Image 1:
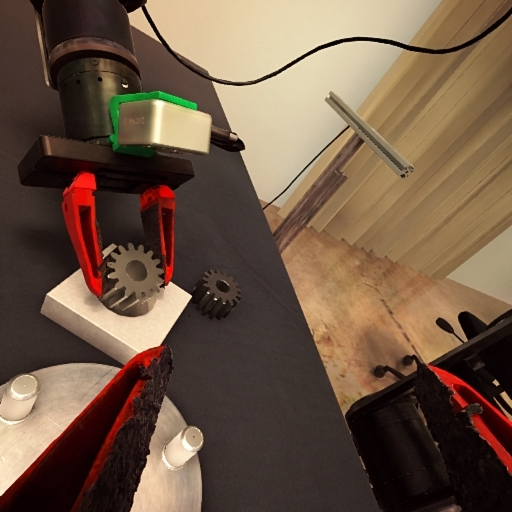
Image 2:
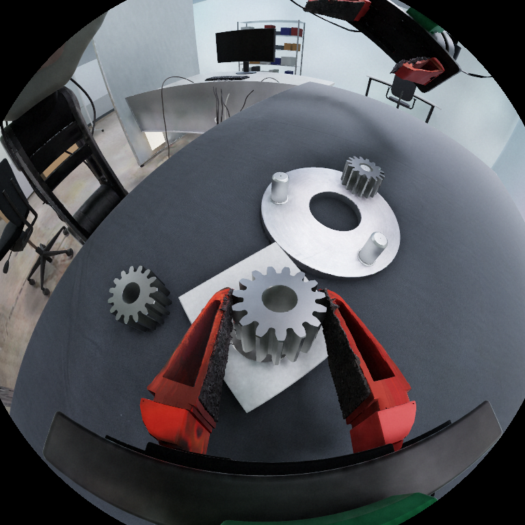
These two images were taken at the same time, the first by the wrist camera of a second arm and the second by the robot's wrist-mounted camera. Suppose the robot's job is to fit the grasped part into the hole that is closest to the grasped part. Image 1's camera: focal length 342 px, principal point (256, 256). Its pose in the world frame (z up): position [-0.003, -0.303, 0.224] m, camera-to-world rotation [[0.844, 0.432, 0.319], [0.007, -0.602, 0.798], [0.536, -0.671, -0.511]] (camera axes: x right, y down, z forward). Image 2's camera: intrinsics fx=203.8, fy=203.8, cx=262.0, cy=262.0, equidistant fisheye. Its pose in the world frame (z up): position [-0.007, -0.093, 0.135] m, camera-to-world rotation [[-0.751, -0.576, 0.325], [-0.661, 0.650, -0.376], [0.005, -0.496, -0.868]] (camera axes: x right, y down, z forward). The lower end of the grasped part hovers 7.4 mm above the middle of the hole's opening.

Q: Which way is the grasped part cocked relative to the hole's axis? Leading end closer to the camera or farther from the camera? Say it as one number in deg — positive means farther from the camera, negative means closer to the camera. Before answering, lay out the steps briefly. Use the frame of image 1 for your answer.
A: Leading end at (121, 282)
20 mm back along its center line: (133, 273)
If it were straight, that would be at (130, 264)
The difference has a component of 5.0 px closer to the camera
At about 0.99 px/mm, that's 5.0 / 0.99 = 5.1 mm
Its rear end leans asin(5.1 / 20) = 15° that way, so its leading end points farther from the camera
Answer: 15
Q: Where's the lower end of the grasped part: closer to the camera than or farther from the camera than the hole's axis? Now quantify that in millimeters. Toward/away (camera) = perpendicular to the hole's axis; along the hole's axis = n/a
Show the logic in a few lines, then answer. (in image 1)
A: Image 1: leading end at (121, 282), hole at (127, 292)
Image 2: leading end at (276, 328), hole at (265, 322)
Let g be the gap along the axis, d the offset away from image 1's camera, and s the offset to the right in image 1
s ≈ -7.3 mm
In image 1 it looks 4.5 mm out along the axis: 0.68 g + 0.73 d + 0.01 s = 4.5
In image 2 it looks -2.5 mm out along the axis: 0.22 g - 0.75 d + 0.62 s = -2.5
Solving: g = 7.3 mm, d = -0.6 mm
Answer: Closer, 0.6 mm
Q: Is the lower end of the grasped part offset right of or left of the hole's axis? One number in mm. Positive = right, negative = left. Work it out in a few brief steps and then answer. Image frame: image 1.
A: Leading end at (121, 282), hole at (127, 292)
Gap along the axis ≈ 7.4 mm
Pushed straight in, it lands at (117, 288)
Its miss has a component of 10.1 px left
Scale that way ≈ 1.39 px/mm
Offset = 10.1 / 1.39 = 7.3 mm
Answer: -7.3
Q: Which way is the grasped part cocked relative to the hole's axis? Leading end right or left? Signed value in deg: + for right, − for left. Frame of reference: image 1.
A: -13
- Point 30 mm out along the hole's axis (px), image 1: (141, 266)
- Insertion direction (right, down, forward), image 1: [-0.54, 0.67, 0.51]
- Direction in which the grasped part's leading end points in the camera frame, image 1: [-0.69, 0.38, 0.62]
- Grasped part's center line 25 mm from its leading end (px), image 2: (279, 298)
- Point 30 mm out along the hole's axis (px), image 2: (266, 307)
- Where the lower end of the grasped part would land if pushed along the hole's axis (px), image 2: (275, 330)
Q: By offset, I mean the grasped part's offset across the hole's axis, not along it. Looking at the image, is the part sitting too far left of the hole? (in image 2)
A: No
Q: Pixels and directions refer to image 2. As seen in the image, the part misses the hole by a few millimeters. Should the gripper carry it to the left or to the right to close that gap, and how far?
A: To the left, 5.6 mm
